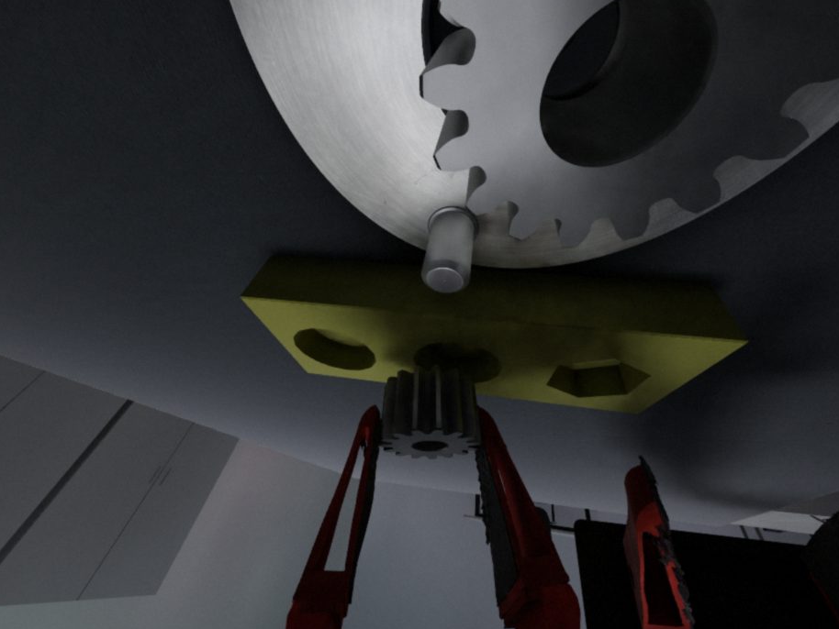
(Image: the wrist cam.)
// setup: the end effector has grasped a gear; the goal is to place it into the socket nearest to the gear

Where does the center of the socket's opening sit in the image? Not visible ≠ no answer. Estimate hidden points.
(456,365)
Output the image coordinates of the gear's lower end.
(430,386)
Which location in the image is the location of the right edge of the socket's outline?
(501,371)
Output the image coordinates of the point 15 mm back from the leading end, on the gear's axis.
(430,419)
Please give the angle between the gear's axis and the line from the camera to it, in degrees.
66
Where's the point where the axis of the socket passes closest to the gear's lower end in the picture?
(454,387)
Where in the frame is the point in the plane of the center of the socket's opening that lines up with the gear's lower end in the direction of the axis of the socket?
(433,365)
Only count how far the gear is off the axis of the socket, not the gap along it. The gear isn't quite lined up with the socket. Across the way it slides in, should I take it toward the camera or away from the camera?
toward
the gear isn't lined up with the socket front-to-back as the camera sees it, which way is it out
back, away from the camera
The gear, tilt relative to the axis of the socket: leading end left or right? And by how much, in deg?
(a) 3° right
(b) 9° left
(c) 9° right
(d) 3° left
b
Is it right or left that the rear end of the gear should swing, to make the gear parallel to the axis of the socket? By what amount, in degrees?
9° left
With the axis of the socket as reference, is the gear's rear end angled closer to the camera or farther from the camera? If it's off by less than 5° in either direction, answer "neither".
neither
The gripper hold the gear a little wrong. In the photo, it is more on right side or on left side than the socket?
Left side
